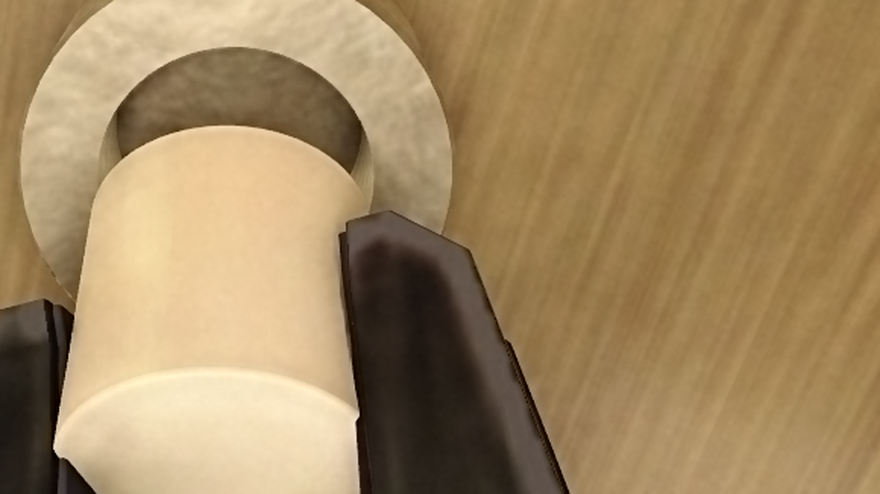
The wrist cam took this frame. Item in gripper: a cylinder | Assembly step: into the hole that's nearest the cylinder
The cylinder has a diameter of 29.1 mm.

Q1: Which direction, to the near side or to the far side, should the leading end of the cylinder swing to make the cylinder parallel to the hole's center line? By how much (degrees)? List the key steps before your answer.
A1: Leading end at (230, 229)
20 mm back along its center line: (223, 383)
If it were straight, that would be at (224, 319)
The difference has a component of 72.0 px to the far side
At about 9.62 px/mm, that's 72.0 / 9.62 = 7.5 mm
Its rear end leans asin(7.5 / 20) = 22° that way, so its leading end points to the near side
Final answer: 22° to the far side
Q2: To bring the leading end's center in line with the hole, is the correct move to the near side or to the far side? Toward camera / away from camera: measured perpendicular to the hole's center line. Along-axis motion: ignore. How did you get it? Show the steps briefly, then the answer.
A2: Leading end at (230, 229), hole at (235, 181)
Gap along the axis ≈ 8.3 mm
Pushed straight in, it lands at (232, 199)
Its miss has a component of 18.1 px to the far side
Scale that way ≈ 8.39 px/mm
Offset = 18.1 / 8.39 = 2.2 mm
Final answer: near side
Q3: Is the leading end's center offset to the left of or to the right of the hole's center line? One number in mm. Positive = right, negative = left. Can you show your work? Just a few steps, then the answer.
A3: Leading end at (230, 229), hole at (235, 181)
Gap along the axis ≈ 8.3 mm
Pushed straight in, it lands at (232, 199)
Its miss has a component of 1.4 px left
Scale that way ≈ 9.05 px/mm
Offset = 1.4 / 9.05 = 0.2 mm
Final answer: -0.2
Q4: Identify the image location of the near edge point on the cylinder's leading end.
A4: (238, 124)
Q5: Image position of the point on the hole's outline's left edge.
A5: (97, 172)
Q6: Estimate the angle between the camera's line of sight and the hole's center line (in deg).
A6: 21
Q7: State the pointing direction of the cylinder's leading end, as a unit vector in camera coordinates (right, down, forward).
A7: [0.03, -0.71, 0.71]
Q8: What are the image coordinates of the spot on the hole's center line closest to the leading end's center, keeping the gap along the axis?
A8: (233, 210)
